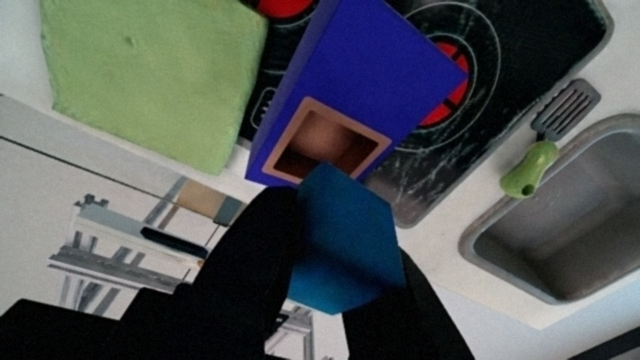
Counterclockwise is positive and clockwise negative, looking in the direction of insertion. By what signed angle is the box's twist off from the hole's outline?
-6°
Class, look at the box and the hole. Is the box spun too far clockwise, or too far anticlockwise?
clockwise
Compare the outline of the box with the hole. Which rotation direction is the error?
Clockwise
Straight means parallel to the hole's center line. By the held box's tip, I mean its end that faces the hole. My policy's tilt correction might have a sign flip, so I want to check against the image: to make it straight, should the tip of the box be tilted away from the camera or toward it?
The tip should be tilted toward the camera.
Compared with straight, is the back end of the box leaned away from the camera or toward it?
Toward the camera
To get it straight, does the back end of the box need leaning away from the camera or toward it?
Away from the camera
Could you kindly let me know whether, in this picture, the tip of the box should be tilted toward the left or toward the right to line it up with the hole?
The tip should be tilted toward the left.
